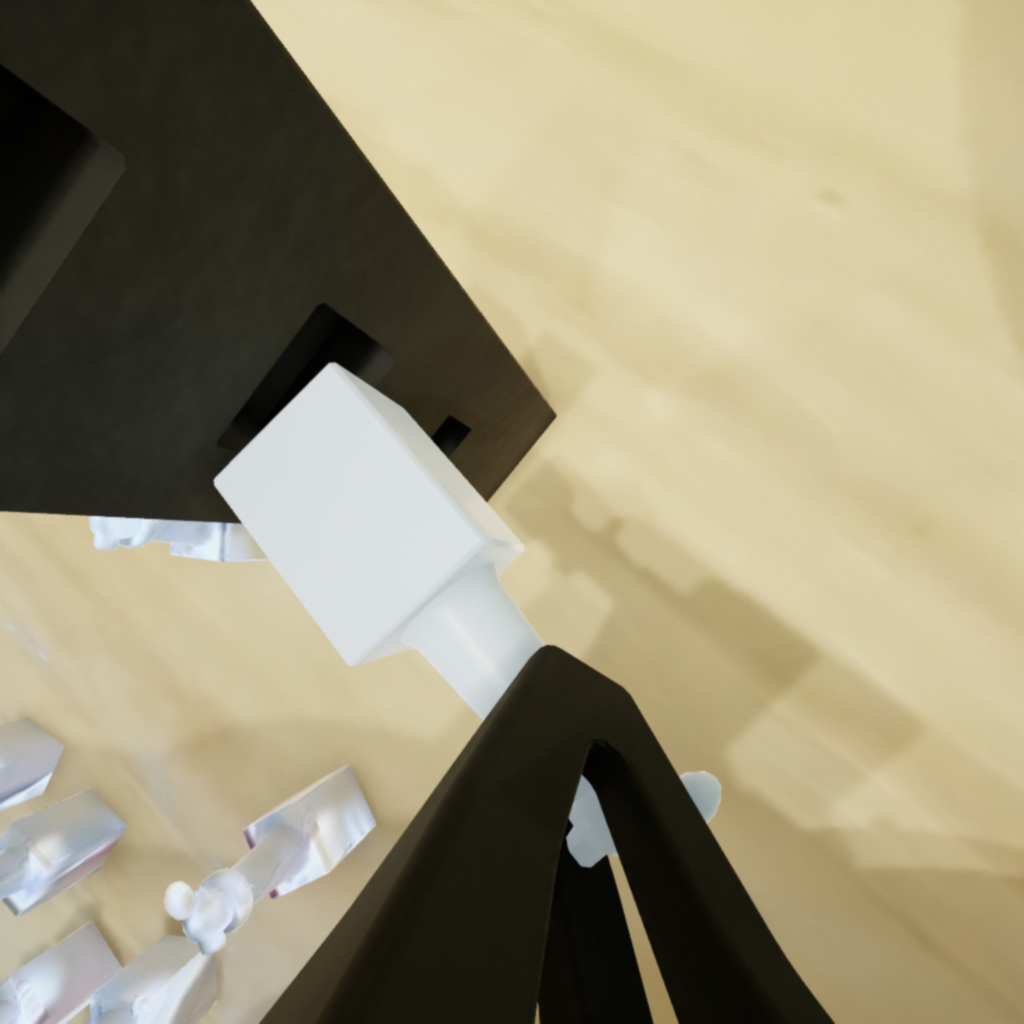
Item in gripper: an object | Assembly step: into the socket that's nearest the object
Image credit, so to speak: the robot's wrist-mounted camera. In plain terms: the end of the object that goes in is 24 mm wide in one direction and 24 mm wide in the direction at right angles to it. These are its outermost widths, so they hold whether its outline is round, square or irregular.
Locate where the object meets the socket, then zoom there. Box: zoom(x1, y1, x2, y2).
zoom(0, 180, 610, 790)
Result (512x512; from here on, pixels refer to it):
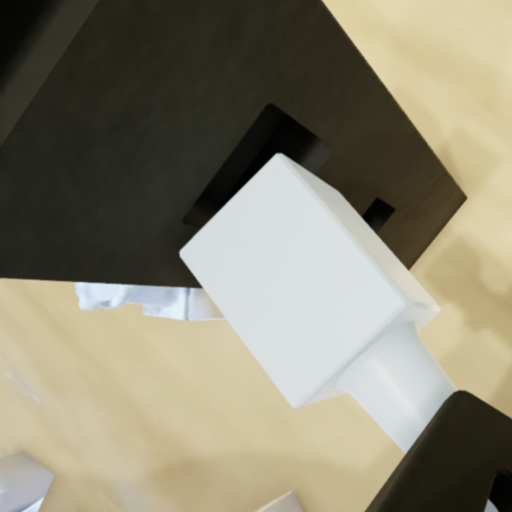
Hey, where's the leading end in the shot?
[265, 217]
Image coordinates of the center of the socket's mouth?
[265, 181]
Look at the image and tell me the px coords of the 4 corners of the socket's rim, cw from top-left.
[269, 101], [334, 148], [263, 242], [179, 223]
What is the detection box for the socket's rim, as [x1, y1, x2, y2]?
[179, 101, 334, 242]
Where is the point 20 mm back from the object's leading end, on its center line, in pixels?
[330, 297]
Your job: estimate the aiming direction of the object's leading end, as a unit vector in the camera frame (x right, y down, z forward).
[-0.65, -0.73, 0.23]
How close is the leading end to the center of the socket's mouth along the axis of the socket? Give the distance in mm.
5.0 mm
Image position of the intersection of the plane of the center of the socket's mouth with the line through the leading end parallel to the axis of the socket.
[247, 201]
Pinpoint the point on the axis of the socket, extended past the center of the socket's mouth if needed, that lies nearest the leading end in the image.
[284, 197]
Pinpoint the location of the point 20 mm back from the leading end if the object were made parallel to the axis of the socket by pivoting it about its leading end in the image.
[342, 287]
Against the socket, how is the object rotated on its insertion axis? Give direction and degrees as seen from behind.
Clockwise 2.1°
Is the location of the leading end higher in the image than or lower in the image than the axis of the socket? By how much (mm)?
5.0 mm lower
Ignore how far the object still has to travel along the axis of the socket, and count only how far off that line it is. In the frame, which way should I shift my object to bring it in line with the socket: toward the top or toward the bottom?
top
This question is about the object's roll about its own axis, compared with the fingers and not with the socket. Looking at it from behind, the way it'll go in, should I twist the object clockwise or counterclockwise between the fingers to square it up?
counterclockwise
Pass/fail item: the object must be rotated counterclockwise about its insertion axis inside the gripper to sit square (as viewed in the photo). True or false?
True
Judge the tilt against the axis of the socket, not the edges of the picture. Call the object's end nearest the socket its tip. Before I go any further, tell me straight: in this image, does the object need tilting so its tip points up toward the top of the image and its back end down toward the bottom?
No
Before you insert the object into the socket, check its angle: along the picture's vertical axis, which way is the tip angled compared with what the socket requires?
Up
